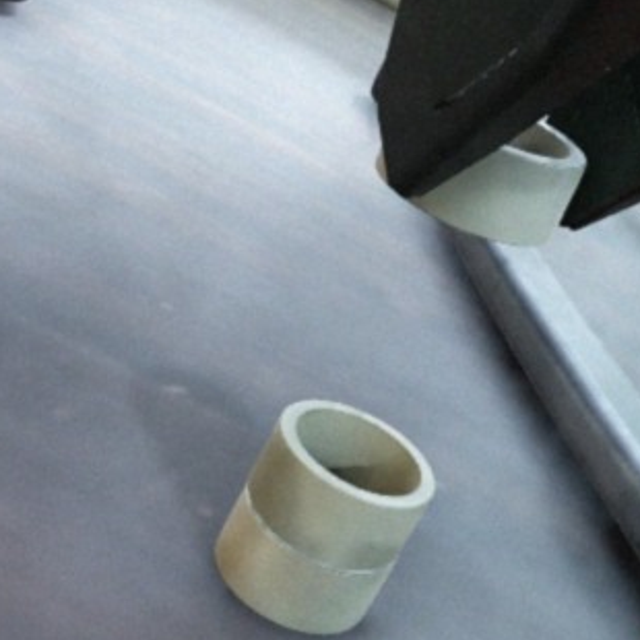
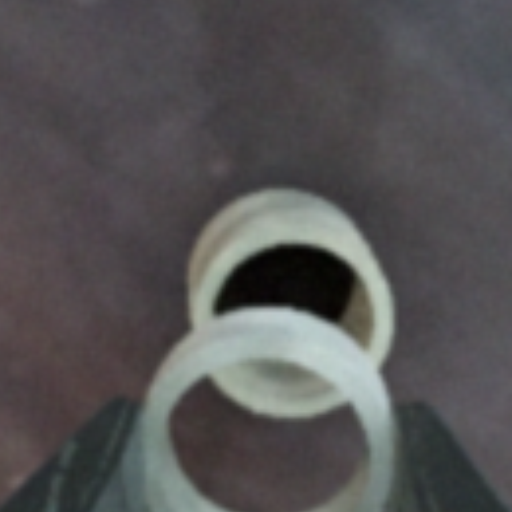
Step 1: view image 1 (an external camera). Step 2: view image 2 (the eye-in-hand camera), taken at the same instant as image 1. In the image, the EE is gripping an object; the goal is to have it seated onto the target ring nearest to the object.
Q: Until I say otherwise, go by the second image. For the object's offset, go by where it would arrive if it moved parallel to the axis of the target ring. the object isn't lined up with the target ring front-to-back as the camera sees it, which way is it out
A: forward, toward the camera

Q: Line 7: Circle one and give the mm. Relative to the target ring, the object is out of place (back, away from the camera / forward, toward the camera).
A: Forward, toward the camera, 1.3 mm

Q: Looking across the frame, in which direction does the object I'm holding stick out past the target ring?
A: To the left.

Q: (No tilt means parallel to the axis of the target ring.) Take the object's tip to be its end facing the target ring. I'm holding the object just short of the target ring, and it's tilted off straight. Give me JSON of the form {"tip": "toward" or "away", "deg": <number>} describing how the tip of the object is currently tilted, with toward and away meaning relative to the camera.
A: {"tip": "away", "deg": 3}

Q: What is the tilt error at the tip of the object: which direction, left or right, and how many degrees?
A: Right, 4°

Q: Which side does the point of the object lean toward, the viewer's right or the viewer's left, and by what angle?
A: The viewer's right, 4°

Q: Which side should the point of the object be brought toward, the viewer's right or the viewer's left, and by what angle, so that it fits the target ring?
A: The viewer's left, 4°
